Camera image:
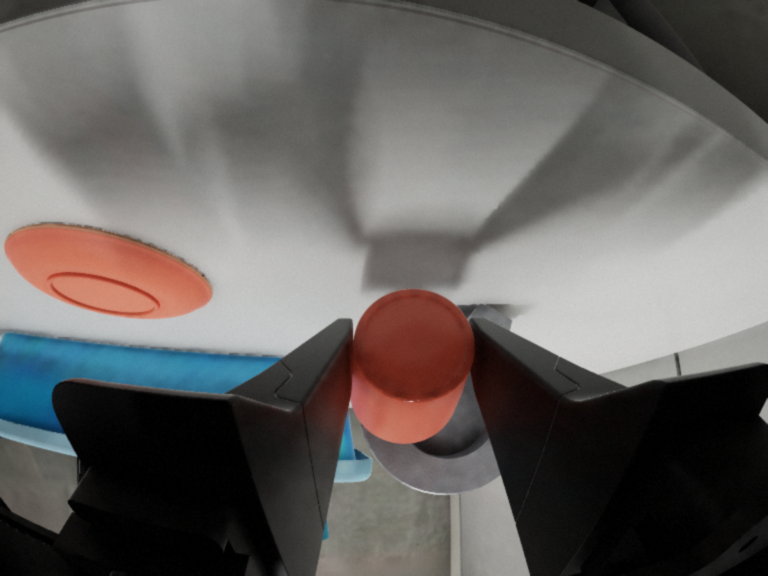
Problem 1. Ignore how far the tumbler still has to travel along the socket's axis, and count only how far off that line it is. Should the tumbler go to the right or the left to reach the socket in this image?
The right

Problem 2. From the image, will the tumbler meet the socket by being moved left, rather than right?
No

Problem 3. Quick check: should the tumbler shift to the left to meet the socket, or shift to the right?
It should shift to the right.

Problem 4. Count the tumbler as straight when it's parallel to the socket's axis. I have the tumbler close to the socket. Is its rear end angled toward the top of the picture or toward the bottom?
Top

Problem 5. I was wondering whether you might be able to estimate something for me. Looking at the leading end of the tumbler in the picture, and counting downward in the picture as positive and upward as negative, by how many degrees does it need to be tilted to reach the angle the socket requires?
-8°

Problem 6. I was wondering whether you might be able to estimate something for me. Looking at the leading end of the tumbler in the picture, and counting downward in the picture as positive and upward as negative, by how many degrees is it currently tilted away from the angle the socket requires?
+8°

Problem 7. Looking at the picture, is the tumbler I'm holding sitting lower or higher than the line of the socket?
higher

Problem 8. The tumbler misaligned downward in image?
No

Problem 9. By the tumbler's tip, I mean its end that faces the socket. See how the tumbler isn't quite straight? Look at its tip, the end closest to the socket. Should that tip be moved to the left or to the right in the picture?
Left
